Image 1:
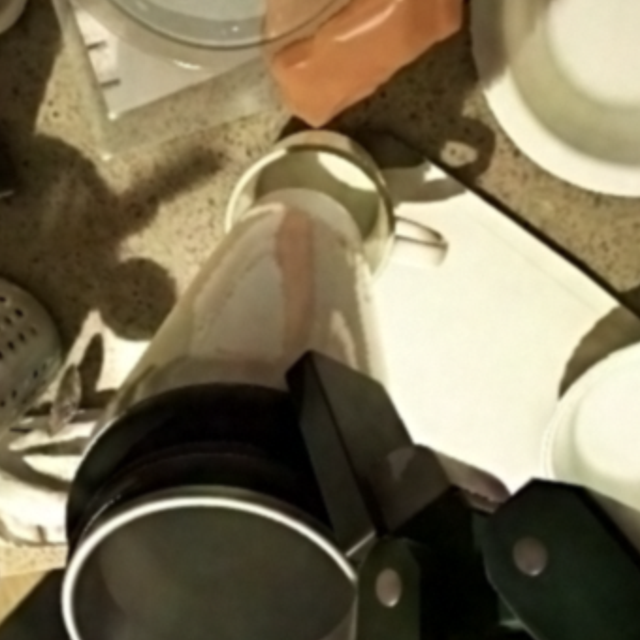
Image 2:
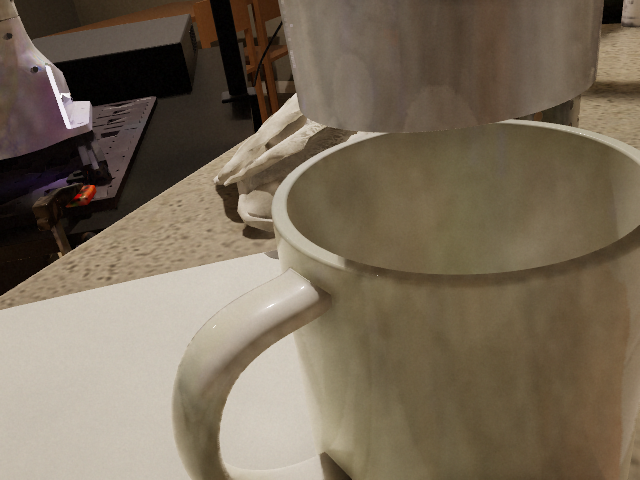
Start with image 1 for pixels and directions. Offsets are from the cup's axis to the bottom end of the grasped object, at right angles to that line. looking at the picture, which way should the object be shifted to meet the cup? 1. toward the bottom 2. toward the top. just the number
2
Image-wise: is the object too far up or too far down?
Too far down
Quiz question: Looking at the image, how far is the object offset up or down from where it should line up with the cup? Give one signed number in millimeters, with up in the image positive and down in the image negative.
-7 mm
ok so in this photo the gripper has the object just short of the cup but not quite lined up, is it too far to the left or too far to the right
too far to the left
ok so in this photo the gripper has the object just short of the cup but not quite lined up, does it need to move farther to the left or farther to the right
farther to the right
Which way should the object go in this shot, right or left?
It should go right.
